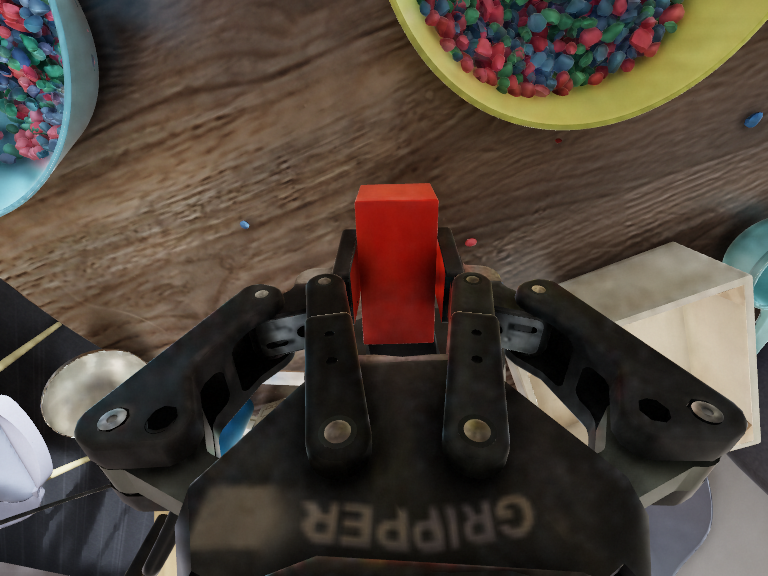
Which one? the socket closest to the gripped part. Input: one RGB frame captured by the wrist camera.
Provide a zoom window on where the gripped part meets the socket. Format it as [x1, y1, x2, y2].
[250, 120, 610, 480]
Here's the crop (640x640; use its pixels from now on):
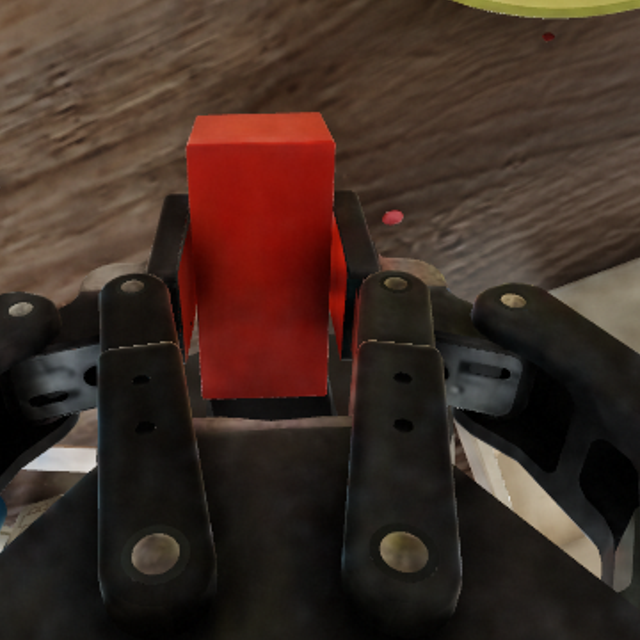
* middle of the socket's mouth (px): (269, 414)
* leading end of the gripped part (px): (263, 366)
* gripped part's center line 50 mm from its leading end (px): (259, 171)
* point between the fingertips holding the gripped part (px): (260, 231)
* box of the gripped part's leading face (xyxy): [201, 336, 327, 400]
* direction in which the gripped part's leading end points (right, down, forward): [0.03, 0.90, 0.44]
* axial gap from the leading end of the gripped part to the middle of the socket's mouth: 17.3 mm
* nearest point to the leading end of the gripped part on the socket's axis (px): (261, 358)
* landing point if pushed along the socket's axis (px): (271, 423)
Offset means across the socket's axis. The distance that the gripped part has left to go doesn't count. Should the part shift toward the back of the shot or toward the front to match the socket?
Toward the back
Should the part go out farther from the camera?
Yes
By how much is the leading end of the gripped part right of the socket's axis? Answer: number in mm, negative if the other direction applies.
0.1
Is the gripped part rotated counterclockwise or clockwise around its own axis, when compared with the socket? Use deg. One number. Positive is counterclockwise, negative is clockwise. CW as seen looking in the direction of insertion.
-1
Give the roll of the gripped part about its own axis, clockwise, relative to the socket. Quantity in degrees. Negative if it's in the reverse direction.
1
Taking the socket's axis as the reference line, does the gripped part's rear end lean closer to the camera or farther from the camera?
closer
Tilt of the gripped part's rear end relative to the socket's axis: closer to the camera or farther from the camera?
closer
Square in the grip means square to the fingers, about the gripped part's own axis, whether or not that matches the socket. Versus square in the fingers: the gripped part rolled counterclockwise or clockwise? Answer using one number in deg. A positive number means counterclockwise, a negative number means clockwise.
0
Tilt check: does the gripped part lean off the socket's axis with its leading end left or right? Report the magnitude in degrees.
left, 7°
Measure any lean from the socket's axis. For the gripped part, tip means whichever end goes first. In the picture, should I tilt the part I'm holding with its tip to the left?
No
